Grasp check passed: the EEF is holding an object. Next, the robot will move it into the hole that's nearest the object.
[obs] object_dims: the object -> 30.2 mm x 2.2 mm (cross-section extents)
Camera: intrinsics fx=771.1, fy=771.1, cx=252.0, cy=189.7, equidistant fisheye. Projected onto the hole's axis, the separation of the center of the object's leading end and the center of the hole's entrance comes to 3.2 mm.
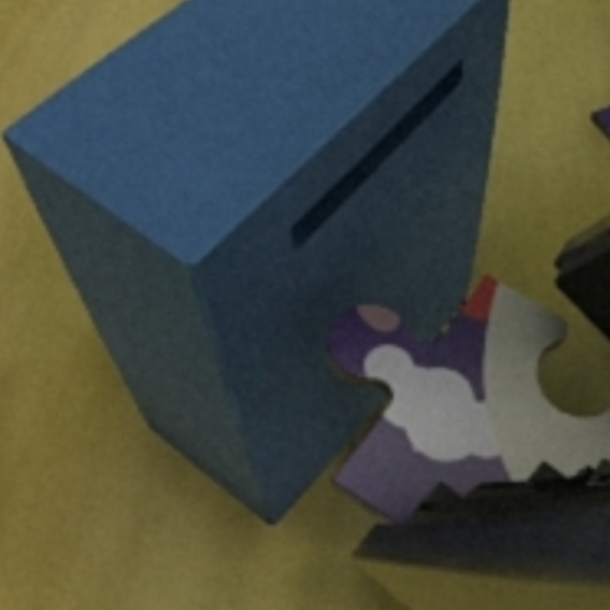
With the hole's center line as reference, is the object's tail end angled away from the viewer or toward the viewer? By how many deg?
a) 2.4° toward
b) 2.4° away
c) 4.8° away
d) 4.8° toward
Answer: c
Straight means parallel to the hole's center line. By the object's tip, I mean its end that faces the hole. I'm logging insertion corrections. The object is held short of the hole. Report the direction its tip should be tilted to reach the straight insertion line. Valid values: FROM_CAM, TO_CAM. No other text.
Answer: FROM_CAM
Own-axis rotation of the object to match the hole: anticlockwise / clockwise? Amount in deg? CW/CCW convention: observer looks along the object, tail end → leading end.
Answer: anticlockwise, 1.9°
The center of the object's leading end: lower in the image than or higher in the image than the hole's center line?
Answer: lower
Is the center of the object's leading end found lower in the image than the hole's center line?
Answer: yes
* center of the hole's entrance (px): (387, 145)
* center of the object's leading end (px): (334, 323)
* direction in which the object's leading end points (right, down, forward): [-0.77, -0.45, 0.44]
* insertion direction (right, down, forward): [-0.74, -0.43, 0.52]
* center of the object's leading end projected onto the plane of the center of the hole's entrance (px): (311, 309)
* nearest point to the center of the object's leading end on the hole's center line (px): (412, 158)
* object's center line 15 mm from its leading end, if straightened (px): (449, 395)
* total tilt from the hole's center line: 4.8°
